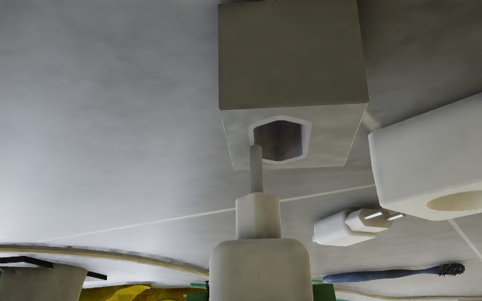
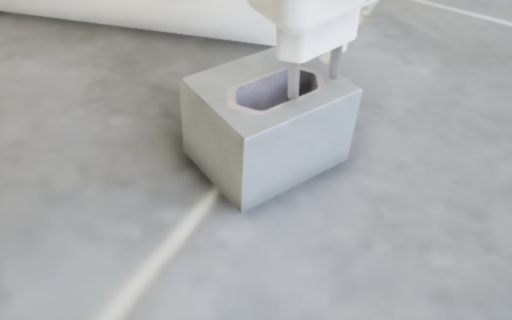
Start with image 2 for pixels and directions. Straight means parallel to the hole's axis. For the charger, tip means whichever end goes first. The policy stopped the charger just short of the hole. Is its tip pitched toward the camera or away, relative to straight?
Its tip is pitched away from the camera.
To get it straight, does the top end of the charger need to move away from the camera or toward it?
Away
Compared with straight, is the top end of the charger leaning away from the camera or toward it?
Toward
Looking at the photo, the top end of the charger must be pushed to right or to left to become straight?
right
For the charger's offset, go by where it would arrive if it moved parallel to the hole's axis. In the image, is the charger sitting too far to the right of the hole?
Yes
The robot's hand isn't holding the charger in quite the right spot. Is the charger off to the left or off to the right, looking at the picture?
It's off to the right.
